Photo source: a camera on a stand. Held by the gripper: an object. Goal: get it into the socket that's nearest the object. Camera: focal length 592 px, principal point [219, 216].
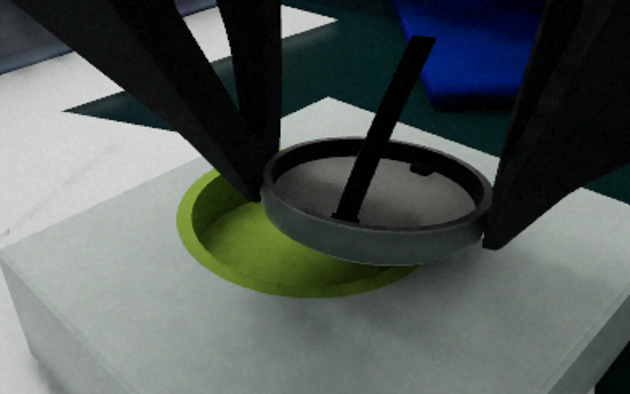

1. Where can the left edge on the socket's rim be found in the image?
[194, 202]
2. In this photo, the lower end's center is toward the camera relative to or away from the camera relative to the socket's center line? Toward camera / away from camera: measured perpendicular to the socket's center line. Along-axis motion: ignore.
Toward
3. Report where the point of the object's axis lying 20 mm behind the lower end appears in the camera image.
[380, 127]
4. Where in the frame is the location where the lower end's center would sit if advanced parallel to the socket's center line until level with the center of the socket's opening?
[367, 230]
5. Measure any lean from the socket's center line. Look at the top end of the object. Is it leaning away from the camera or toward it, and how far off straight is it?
Away from the camera, 7 degrees
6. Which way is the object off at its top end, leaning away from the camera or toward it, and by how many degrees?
Away from the camera, 7°
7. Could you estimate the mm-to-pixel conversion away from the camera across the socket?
2.4
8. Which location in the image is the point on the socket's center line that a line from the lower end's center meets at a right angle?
[305, 193]
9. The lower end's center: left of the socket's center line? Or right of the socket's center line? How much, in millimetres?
14.5 mm right
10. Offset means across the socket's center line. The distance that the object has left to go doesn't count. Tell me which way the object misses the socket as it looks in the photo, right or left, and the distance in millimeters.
Right, 14.5 millimeters
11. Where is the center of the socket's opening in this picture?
[304, 210]
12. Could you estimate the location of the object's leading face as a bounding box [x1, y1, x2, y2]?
[264, 171, 480, 271]
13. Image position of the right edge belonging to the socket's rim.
[422, 218]
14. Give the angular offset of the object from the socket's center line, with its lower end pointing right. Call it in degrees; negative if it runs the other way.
-2
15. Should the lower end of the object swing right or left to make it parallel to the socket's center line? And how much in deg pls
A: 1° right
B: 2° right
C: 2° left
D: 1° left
B
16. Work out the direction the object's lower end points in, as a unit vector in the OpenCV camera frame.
[0.00, 0.88, 0.48]
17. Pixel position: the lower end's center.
[368, 213]
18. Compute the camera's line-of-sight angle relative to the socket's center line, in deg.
55
